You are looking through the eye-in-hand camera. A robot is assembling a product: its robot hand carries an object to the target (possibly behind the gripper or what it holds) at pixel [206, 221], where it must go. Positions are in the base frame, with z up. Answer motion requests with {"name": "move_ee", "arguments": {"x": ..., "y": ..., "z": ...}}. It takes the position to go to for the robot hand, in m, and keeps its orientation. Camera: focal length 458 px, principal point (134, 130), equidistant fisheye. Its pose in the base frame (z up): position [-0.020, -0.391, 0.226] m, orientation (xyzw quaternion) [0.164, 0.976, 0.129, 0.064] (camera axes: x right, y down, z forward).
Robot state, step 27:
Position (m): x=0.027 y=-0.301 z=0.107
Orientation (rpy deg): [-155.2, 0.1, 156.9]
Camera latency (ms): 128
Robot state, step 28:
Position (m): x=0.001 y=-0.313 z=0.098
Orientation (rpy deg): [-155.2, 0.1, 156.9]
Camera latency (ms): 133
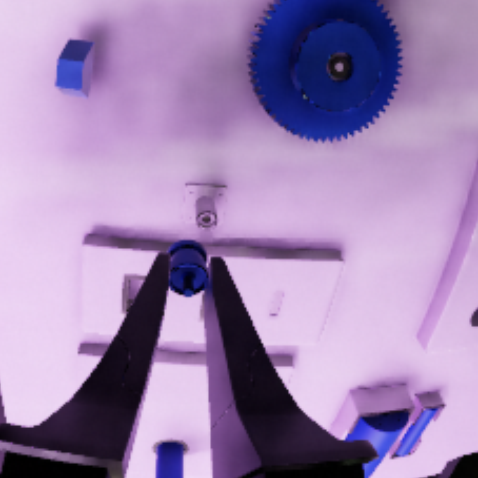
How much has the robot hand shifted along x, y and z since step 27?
x=-0.026 y=-0.012 z=-0.009
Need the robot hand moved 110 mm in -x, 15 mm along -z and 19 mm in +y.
{"name": "move_ee", "arguments": {"x": -0.109, "y": -0.294, "z": 0.083}}
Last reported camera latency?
133 ms
